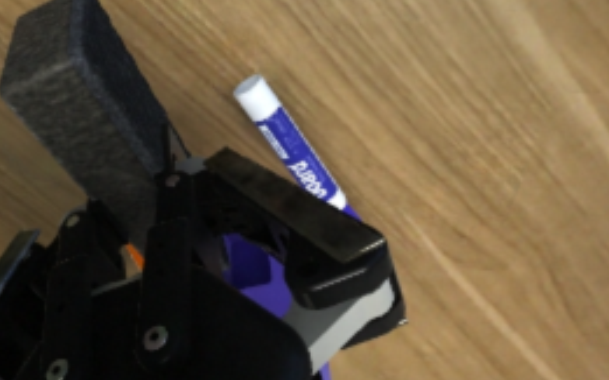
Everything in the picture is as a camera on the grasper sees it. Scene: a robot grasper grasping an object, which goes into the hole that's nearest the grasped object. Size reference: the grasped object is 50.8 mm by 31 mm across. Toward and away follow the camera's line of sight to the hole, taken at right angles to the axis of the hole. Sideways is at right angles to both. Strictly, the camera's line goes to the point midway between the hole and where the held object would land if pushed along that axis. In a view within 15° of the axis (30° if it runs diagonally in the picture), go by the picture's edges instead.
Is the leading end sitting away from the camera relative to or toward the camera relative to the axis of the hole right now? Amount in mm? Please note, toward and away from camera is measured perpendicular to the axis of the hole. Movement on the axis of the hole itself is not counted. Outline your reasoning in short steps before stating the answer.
Leading end at (193, 237), hole at (237, 243)
Gap along the axis ≈ 27.6 mm
Pushed straight in, it lands at (214, 264)
Its miss has a component of 4.2 px toward the camera
Scale that way ≈ 1.58 px/mm
Offset = 4.2 / 1.58 = 2.7 mm
Final answer: toward, 2.7 mm
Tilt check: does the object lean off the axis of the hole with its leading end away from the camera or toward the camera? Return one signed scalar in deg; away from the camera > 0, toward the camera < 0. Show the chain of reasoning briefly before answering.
If it were straight, the object would be seen about 40° from end-on
It's seen about 40° from end-on
Its back end leans 40 - 40 = 0°
Final answer: 0
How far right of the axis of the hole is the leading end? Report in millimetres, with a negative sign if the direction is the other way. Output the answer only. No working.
-16.3
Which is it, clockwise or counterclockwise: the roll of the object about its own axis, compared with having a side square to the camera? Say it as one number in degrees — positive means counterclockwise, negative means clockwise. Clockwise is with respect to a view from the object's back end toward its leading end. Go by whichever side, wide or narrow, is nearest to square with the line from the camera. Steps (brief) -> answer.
Across its leading end, its midline runs from (166, 248) to (221, 227)
Square to the camera, that would run from (169, 255) to (218, 219)
So it's rolled about 20° clockwise
Final answer: -20
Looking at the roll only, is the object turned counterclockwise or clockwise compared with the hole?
counterclockwise
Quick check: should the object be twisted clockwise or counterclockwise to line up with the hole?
clockwise
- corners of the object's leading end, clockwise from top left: (161, 210), (212, 190), (232, 270), (172, 291)
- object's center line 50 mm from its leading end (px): (148, 174)
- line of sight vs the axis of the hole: 37°
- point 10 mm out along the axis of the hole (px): (230, 233)
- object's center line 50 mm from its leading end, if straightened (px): (146, 176)
